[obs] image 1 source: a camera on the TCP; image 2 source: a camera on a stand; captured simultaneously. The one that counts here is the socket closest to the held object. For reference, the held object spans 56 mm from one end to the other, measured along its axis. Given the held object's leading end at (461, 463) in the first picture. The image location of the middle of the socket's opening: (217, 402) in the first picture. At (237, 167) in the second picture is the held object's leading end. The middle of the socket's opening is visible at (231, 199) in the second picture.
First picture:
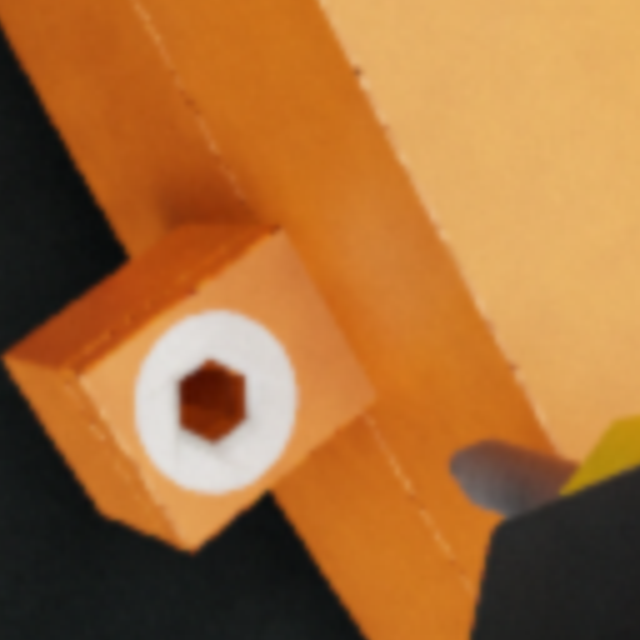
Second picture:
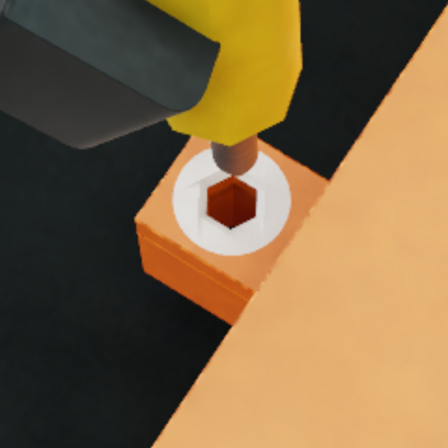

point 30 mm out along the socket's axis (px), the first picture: (402, 444)
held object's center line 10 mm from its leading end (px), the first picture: (537, 488)
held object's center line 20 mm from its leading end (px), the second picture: (225, 87)
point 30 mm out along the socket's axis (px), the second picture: (231, 103)
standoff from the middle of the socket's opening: 27.7 mm
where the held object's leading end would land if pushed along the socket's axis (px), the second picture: (237, 248)
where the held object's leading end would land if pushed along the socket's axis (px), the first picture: (283, 423)

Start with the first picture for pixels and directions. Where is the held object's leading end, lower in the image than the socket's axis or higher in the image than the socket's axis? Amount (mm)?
0.4 mm lower

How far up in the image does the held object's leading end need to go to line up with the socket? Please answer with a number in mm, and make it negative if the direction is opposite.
0.4

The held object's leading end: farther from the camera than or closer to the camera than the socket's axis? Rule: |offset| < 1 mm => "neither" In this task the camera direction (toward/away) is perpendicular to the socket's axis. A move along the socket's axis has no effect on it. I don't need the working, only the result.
farther

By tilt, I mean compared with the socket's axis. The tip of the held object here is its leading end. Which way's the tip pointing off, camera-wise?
Away from the camera.

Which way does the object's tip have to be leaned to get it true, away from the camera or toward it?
Toward

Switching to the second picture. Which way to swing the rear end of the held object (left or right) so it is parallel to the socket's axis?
right
